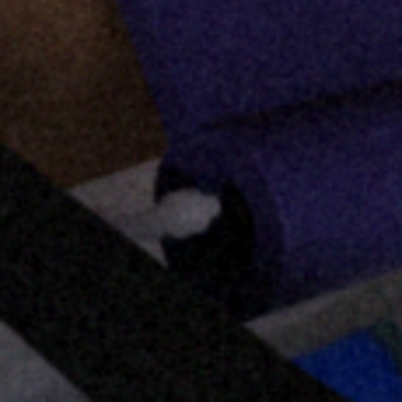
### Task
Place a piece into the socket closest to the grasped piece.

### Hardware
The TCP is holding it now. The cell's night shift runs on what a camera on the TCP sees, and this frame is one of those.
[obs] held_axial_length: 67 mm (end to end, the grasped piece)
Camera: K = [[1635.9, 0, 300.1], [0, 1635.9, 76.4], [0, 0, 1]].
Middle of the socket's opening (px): (216, 225)
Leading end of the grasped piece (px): (211, 205)
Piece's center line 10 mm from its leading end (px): (136, 227)
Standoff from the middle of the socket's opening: 0.0020 m
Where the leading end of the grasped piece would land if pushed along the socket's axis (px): (227, 201)
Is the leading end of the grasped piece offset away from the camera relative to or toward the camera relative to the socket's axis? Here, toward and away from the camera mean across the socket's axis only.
Toward
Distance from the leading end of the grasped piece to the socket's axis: 0.0034 m
